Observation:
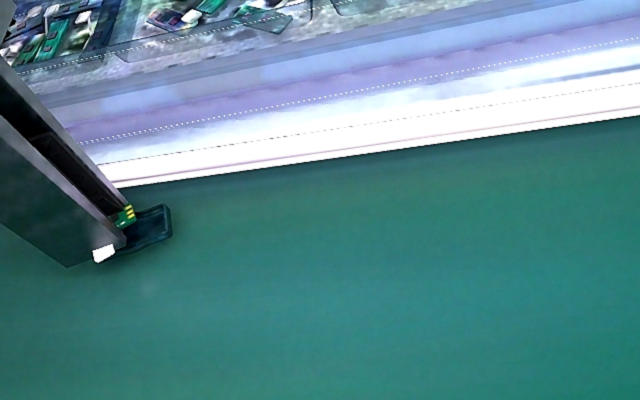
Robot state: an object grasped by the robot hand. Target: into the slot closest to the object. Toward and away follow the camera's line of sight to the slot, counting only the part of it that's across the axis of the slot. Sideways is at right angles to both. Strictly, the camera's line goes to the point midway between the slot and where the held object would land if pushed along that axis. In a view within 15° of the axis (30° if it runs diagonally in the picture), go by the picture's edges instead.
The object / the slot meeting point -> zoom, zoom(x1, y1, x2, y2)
zoom(30, 120, 230, 320)
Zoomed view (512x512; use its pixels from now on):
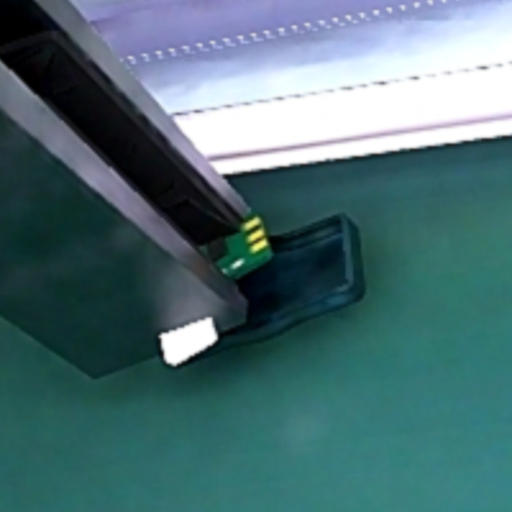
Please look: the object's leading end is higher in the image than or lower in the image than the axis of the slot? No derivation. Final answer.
lower
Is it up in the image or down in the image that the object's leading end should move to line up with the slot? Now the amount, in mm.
up, 6.6 mm
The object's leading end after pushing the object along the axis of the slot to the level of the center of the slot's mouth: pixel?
[208, 302]
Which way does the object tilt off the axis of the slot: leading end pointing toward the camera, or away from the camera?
toward
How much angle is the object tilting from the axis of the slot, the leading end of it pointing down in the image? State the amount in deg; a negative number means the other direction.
5
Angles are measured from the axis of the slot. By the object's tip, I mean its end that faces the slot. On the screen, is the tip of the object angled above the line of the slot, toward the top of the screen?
No
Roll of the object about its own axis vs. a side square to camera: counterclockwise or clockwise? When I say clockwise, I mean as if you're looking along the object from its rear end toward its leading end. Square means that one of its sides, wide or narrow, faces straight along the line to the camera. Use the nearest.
clockwise
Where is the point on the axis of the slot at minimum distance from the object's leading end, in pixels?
[231, 264]
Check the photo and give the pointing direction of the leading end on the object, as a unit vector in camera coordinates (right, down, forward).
[0.25, 0.62, 0.75]
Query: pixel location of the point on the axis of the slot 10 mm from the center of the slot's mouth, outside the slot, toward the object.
[218, 253]
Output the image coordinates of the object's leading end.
[183, 283]
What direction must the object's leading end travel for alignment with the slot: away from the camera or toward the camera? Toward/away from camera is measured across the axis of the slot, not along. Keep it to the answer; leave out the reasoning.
toward
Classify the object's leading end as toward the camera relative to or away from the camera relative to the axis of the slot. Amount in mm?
away, 4.6 mm
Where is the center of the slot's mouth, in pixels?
[254, 283]
